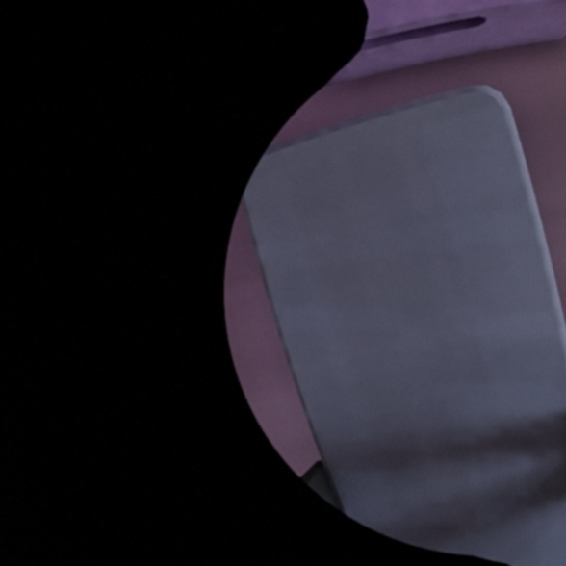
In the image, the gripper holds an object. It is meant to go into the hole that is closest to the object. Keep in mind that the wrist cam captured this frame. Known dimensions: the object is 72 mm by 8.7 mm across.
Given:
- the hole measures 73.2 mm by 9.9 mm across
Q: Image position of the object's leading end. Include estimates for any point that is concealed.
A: (361, 117)
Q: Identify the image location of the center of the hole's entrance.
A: (344, 50)
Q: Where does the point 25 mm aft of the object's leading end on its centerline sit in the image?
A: (386, 212)
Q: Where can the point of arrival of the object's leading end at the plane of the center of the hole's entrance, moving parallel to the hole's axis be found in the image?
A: (345, 50)
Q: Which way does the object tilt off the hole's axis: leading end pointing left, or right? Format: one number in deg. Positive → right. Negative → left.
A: -1
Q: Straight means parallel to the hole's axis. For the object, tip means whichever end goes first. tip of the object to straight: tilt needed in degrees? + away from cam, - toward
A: -7°
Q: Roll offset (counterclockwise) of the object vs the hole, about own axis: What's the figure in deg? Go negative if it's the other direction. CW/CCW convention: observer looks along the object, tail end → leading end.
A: 5
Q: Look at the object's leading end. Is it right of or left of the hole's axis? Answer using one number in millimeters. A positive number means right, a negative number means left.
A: 0
